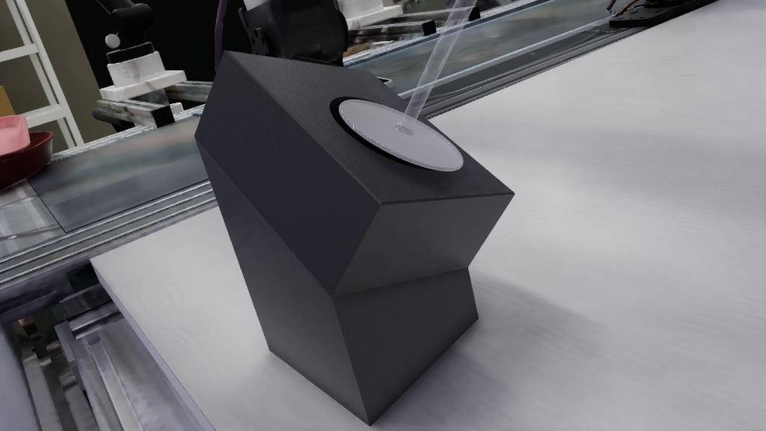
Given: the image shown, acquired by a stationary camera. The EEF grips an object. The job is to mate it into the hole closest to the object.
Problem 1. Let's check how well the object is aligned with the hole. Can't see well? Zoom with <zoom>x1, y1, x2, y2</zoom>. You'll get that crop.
<zoom>280, 0, 570, 290</zoom>
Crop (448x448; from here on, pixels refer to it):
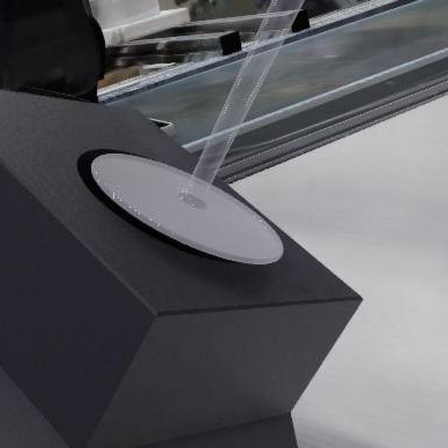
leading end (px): (187, 209)
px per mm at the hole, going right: 3.6
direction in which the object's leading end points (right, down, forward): [-0.41, 0.82, 0.40]
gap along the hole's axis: 3.4 mm
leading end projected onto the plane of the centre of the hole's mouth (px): (181, 219)
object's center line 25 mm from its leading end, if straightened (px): (229, 128)
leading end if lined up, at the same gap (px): (177, 193)

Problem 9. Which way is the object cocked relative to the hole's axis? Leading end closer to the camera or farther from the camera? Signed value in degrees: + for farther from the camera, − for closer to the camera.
-3

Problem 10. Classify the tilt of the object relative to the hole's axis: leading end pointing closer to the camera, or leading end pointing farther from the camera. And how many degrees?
3 degrees closer

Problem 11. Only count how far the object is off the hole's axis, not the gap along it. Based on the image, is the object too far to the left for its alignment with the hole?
No

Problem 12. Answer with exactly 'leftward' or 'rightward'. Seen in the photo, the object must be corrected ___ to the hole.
leftward

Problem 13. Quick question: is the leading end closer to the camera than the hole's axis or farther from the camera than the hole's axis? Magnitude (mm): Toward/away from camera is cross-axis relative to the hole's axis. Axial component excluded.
7.9 mm closer

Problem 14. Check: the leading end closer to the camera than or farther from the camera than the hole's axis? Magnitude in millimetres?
7.9 mm closer

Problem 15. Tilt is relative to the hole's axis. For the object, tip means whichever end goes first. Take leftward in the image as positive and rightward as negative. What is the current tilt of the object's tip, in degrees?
-2°
